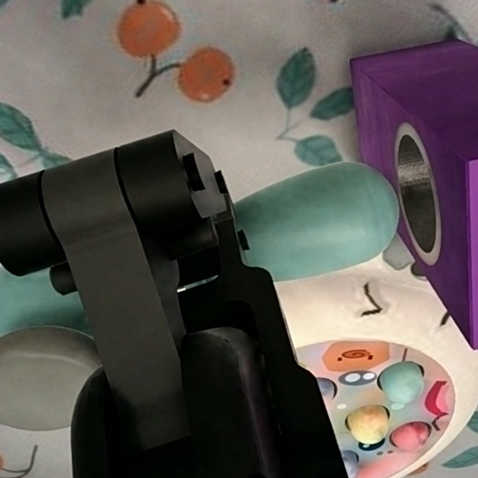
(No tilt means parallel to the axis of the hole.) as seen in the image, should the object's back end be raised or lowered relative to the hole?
it should be raised.
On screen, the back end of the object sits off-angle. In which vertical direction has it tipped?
Down
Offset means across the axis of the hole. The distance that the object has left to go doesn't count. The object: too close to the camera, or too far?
Too close
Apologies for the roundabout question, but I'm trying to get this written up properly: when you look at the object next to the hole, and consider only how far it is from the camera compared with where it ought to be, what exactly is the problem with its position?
It's too close to the camera
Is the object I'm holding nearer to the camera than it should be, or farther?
It's nearer than it should be.
